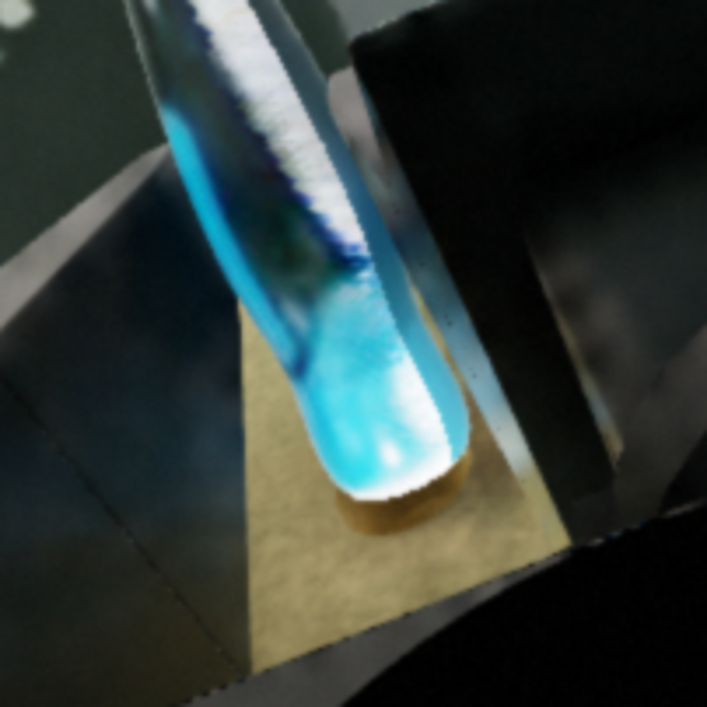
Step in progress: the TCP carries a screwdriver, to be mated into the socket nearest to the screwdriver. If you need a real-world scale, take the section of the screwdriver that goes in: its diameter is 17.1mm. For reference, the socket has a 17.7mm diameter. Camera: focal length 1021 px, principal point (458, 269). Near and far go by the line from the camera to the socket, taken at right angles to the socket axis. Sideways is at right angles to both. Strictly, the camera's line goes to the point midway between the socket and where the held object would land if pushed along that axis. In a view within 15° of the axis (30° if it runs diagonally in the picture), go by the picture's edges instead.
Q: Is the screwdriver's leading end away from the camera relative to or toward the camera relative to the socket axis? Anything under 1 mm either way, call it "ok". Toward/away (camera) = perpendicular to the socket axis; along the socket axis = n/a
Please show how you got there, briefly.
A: Leading end at (414, 475), socket at (402, 477)
Gap along the axis ≈ 6.5 mm
Pushed straight in, it lands at (435, 514)
Its miss has a component of 48.7 px toward the camera
Scale that way ≈ 5.59 px/mm
Offset = 48.7 / 5.59 = 8.7 mm
=> toward
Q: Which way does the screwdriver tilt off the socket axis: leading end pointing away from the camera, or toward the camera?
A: toward
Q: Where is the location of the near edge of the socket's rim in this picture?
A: (425, 521)
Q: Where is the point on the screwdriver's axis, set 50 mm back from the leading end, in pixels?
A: (223, 52)
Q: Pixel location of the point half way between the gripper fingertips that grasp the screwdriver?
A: (264, 159)
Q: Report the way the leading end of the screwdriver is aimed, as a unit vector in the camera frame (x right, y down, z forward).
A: [0.39, 0.91, 0.14]
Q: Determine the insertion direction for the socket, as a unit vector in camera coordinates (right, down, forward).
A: [0.35, 0.79, 0.50]
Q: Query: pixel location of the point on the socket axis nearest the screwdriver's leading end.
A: (381, 439)
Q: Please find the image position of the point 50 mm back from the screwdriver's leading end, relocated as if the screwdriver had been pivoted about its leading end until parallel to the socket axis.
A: (198, 76)
